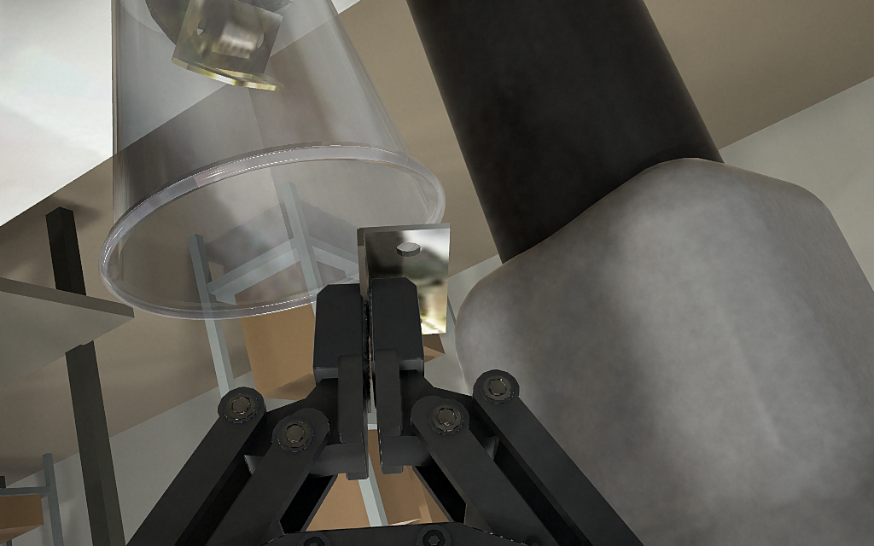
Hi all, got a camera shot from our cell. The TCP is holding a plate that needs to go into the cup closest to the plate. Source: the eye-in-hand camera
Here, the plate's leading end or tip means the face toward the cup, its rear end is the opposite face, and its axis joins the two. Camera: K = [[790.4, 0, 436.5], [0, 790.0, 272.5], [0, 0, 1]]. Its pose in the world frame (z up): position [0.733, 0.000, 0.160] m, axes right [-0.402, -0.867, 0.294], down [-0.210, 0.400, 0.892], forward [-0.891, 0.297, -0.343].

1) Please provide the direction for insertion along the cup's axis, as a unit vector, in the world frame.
[0.00, 0.00, -1.00]
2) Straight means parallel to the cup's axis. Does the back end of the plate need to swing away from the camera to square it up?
Yes
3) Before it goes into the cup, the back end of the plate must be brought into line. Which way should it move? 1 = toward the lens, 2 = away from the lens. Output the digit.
2
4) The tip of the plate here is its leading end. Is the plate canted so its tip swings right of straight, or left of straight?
Right
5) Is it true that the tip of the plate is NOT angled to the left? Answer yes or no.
yes
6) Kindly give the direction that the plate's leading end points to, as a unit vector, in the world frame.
[-0.26, -0.12, -0.96]
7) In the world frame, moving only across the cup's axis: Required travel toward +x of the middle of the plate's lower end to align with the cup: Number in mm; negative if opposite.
7
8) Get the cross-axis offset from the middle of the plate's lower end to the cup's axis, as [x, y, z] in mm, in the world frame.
[6.5, 21.1, 0.0]
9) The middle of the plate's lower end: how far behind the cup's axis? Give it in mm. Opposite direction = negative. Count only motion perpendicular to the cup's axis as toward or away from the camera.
-3
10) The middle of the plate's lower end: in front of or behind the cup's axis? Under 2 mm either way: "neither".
in front
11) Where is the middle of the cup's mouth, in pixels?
[283, 249]
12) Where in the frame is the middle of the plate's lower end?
[405, 283]
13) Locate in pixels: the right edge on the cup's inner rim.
[435, 207]
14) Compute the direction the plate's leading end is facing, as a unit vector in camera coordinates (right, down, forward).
[-0.07, -0.84, 0.53]
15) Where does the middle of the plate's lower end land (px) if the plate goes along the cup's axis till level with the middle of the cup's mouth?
[384, 215]
